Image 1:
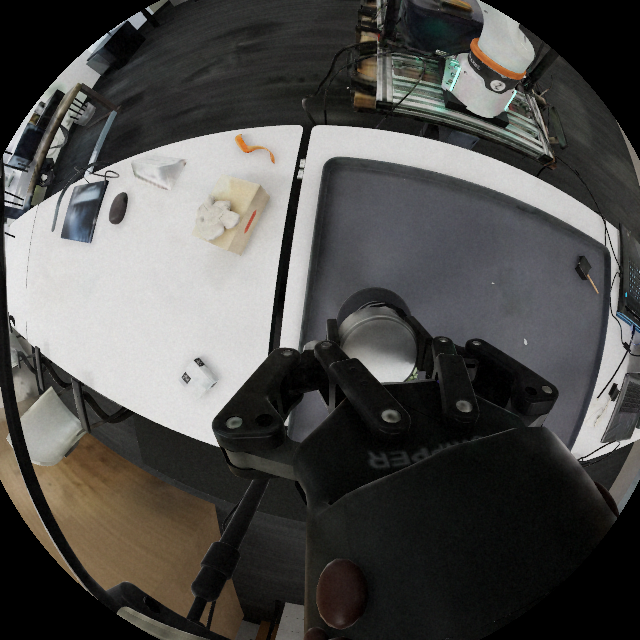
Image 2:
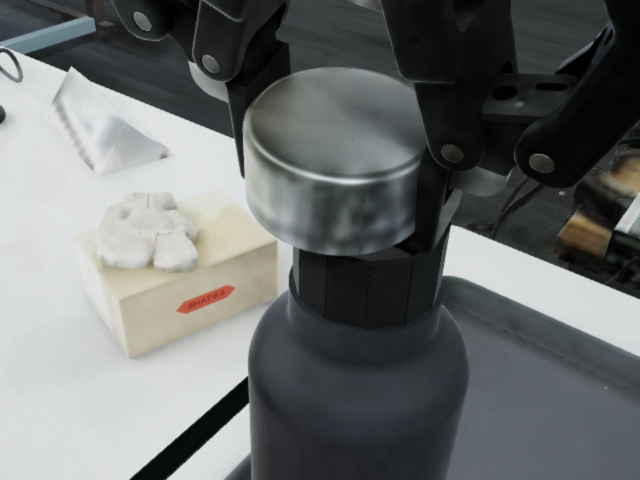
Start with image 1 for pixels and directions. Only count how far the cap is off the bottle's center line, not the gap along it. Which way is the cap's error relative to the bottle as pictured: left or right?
Left
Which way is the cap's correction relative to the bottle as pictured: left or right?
Right
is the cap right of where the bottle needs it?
no
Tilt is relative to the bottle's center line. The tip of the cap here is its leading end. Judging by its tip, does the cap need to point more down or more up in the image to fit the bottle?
down
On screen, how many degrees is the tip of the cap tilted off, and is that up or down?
8°, up
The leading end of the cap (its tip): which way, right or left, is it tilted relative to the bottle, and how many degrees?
Left, 5°
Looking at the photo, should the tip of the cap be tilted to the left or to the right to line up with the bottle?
To the right.
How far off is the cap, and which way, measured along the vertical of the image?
5 mm toward the bottom
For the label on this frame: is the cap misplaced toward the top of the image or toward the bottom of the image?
Bottom
